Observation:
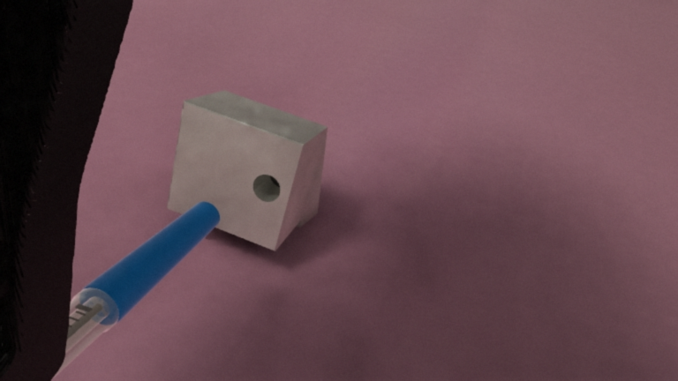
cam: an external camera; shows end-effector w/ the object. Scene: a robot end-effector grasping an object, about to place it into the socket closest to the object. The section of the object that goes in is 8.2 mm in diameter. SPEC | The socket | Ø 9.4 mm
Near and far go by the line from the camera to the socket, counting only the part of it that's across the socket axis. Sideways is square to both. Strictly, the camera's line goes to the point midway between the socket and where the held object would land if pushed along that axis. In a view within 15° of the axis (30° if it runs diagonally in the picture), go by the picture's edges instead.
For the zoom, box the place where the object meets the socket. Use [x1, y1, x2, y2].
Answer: [90, 90, 300, 300]
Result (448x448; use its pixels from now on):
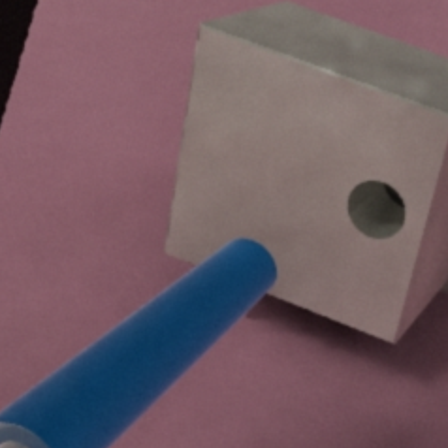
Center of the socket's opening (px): (376, 210)
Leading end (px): (251, 263)
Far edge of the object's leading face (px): (232, 278)
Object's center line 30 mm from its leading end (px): (99, 394)
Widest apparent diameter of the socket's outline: 62 px
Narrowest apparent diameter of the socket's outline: 54 px
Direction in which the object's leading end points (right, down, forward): [0.24, -0.38, 0.89]
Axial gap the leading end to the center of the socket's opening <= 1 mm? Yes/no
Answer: No
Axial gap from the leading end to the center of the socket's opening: 27.6 mm
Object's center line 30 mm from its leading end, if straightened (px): (97, 377)
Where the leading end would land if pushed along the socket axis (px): (342, 197)
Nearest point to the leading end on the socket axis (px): (291, 280)
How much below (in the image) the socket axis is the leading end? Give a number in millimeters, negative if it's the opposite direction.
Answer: -4.7
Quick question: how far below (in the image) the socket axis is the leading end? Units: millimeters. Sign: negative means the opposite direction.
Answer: -4.7
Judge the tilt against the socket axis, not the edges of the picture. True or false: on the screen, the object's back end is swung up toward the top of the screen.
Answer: False
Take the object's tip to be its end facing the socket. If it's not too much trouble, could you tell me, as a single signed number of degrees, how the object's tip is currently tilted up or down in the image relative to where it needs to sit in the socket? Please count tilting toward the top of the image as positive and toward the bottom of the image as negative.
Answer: +3°
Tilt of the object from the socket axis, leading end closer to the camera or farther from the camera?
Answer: Closer
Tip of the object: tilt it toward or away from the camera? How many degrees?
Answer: Away, 3°
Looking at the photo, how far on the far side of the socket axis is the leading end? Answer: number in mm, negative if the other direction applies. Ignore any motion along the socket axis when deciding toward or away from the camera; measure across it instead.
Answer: 3.1
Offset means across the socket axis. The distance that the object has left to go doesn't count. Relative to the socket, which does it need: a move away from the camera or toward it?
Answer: toward
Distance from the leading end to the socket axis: 5.6 mm
